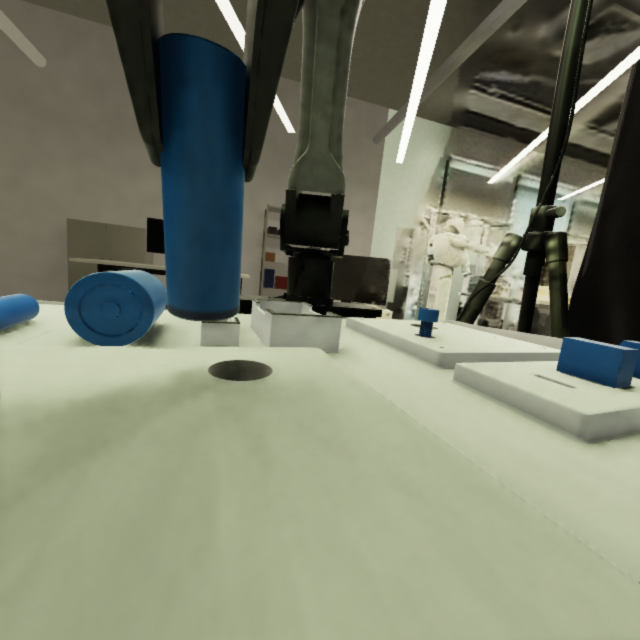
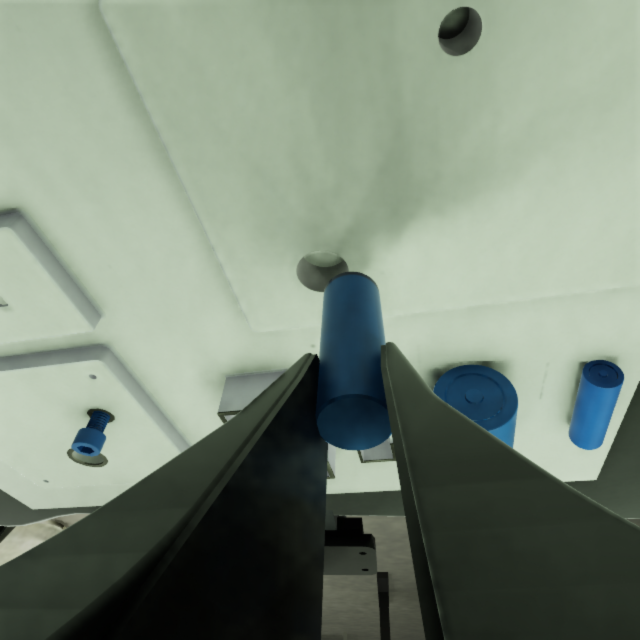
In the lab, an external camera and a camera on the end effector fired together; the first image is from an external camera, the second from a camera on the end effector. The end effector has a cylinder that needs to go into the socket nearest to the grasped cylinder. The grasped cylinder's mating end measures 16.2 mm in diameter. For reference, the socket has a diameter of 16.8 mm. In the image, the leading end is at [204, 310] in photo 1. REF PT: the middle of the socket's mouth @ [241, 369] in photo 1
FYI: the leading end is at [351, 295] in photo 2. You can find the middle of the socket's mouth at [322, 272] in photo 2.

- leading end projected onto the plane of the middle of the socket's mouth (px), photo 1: [202, 373]

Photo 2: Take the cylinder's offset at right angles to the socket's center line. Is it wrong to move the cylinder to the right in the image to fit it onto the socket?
Yes

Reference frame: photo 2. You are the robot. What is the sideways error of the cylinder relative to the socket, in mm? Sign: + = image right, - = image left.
+9.0 mm

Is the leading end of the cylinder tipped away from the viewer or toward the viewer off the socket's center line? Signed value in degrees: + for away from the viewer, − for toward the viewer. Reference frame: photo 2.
10

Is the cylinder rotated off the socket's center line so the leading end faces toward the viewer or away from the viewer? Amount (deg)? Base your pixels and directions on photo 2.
away, 10 degrees

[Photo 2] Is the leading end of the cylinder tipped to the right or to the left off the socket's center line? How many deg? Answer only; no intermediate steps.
0 degrees
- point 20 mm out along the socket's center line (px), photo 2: [319, 315]
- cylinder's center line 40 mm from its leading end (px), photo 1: [205, 119]
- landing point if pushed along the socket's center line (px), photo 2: [351, 261]
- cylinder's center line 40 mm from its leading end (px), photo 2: [352, 391]
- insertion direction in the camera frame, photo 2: [0.05, -0.70, 0.71]
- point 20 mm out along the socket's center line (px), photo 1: [246, 296]

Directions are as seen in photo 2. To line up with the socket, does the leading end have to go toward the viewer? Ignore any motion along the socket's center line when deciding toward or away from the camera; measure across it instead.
no
